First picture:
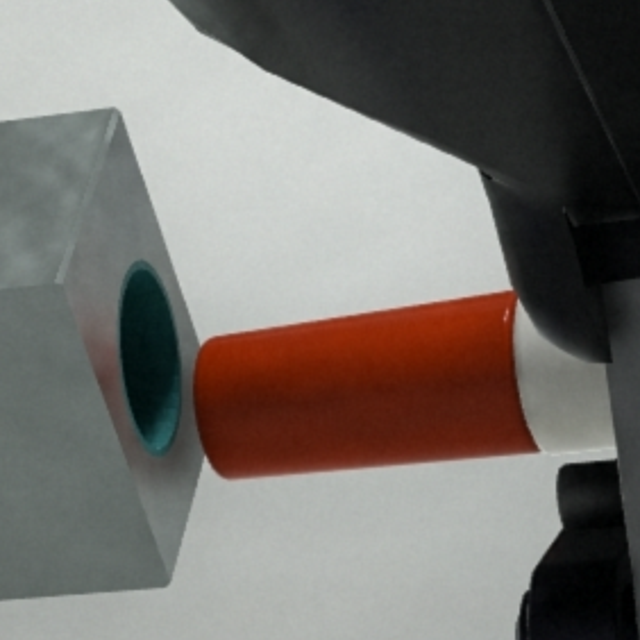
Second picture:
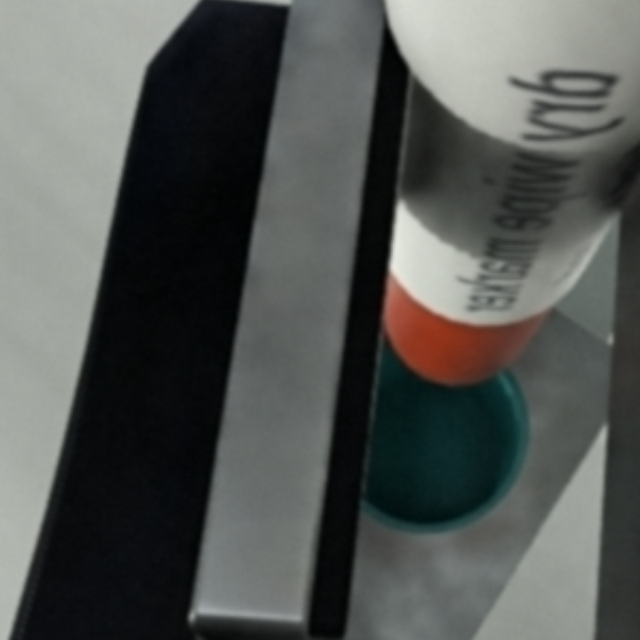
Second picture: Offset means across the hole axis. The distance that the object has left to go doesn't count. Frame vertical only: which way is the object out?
Toward the top

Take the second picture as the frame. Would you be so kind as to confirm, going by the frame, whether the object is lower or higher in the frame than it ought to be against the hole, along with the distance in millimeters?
Higher, 11.5 mm

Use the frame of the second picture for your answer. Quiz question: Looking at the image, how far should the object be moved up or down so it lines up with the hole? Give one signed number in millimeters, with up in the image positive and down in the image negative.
-11.5 mm

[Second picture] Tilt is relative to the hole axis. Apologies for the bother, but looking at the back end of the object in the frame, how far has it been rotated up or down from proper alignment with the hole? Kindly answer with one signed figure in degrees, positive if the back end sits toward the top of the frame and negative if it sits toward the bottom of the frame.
-3°

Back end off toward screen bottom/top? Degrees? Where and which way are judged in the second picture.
Toward screen bottom, 3°

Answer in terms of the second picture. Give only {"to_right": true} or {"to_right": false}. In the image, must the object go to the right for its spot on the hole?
{"to_right": false}

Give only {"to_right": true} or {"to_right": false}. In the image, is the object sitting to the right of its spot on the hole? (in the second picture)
{"to_right": true}
